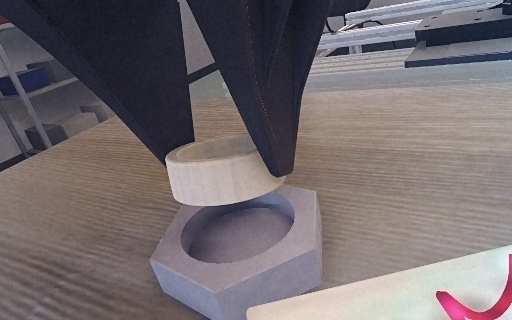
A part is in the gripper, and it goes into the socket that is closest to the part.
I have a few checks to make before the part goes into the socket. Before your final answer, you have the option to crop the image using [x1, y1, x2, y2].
[140, 110, 350, 320]
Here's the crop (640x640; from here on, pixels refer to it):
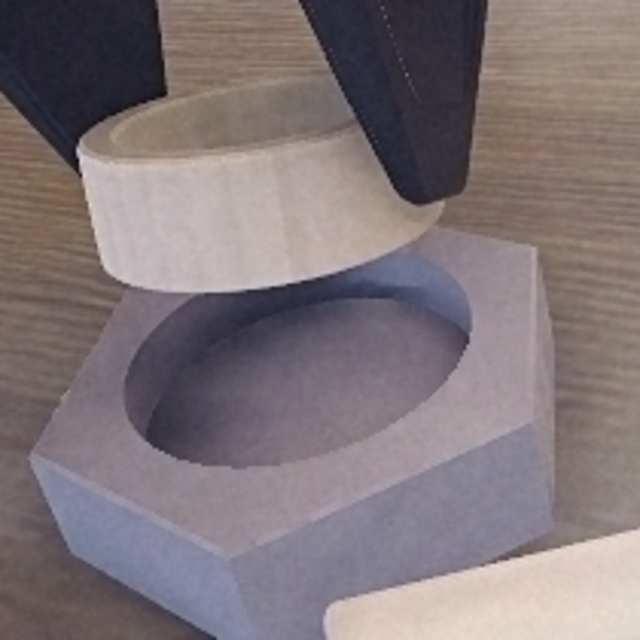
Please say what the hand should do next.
Swing the part's rear end 6° to the left and 9° toward the viewer, pivoting on its bottom. Move the part 2 mm to the left and 2 mm toward the viewer. Then slide it straight in.
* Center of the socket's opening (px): [296, 342]
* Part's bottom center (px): [273, 224]
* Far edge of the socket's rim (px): [272, 259]
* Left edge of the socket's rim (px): [122, 397]
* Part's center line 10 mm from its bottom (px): [260, 146]
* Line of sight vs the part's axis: 72°
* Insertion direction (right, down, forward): [0.22, 0.88, 0.42]
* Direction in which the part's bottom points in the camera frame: [0.15, 0.95, 0.26]
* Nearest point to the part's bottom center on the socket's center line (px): [263, 234]
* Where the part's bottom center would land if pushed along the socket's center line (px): [305, 332]
